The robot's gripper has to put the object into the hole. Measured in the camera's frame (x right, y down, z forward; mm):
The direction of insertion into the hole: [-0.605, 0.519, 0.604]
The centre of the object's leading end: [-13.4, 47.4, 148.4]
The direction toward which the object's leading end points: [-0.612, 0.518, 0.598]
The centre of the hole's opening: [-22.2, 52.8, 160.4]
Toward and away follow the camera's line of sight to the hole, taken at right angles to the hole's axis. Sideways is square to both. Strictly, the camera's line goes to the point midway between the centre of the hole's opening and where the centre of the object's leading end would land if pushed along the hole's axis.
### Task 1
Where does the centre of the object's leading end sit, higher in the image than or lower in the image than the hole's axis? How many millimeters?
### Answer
2.5 mm lower

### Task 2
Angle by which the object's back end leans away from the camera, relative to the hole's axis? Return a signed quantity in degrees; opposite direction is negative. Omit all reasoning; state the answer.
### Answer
1

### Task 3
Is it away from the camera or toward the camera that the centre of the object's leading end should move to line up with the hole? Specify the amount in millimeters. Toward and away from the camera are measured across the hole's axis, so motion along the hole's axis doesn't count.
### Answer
2.8 mm away
